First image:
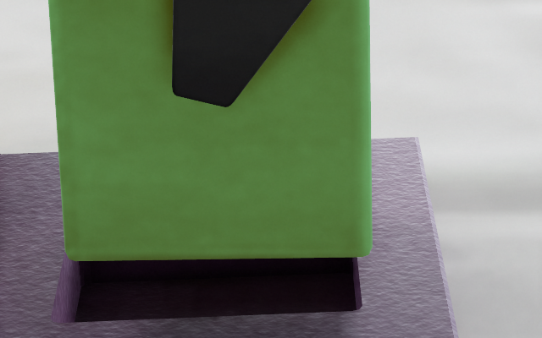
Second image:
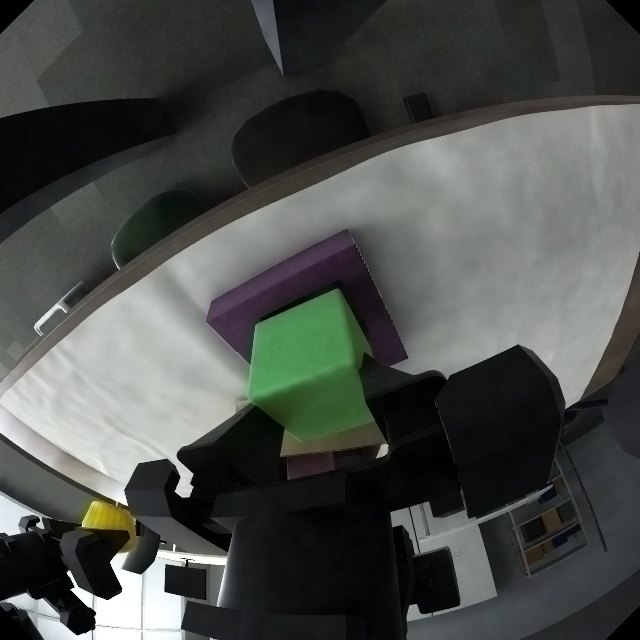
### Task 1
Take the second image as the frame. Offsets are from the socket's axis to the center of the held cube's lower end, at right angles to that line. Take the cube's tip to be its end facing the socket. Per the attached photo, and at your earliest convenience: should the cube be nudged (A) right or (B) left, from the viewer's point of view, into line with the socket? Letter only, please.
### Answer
A

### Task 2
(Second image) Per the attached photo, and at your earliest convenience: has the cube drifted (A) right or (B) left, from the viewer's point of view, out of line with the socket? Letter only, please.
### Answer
B

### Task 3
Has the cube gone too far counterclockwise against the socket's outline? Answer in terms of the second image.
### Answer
No

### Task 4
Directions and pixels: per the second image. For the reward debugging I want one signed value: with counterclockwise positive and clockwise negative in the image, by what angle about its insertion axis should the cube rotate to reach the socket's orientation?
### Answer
2°

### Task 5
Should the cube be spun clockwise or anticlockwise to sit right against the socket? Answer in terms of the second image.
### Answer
anticlockwise

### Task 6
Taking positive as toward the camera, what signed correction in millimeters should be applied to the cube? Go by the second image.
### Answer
-2.9 mm

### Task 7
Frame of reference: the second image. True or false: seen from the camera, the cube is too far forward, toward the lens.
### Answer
True

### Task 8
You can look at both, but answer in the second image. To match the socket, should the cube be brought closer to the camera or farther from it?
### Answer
Farther
